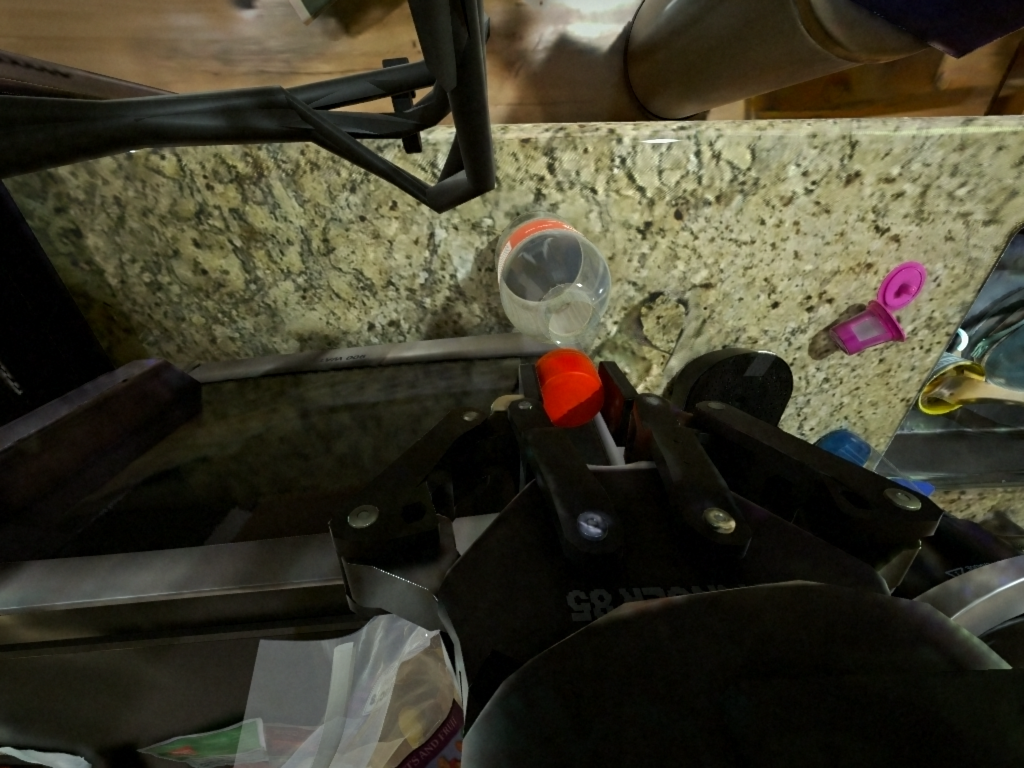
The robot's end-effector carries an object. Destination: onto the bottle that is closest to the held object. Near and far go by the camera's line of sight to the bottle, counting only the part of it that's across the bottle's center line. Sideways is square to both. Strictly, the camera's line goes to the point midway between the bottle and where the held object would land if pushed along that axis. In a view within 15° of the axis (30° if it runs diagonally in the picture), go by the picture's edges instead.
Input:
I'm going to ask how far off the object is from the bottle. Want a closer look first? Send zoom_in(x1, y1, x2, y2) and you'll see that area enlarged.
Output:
zoom_in(470, 270, 670, 470)
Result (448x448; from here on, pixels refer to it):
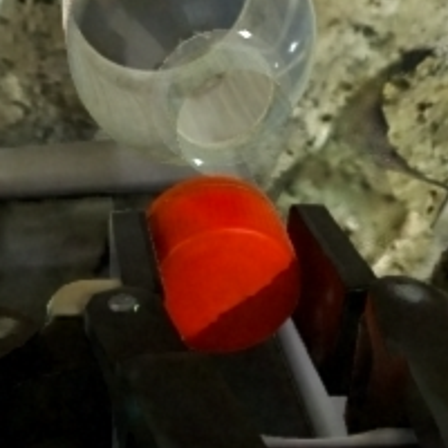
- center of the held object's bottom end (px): (208, 241)
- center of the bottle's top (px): (221, 102)
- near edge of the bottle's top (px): (195, 37)
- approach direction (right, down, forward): [-0.04, -0.49, 0.87]
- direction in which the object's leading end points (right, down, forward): [-0.04, -0.52, 0.86]
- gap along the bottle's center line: 34.6 mm
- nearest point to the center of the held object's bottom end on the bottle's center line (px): (253, 160)
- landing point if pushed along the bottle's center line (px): (185, 173)
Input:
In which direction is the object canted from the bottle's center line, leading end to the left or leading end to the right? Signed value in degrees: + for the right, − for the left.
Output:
1
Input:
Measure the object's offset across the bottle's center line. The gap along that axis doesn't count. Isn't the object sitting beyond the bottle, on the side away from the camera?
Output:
Yes
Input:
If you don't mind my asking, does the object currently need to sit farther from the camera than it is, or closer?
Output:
closer
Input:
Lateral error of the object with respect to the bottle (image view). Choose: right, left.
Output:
Left
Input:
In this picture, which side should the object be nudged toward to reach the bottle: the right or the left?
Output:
It should be nudged toward the right.
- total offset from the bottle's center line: 19.4 mm
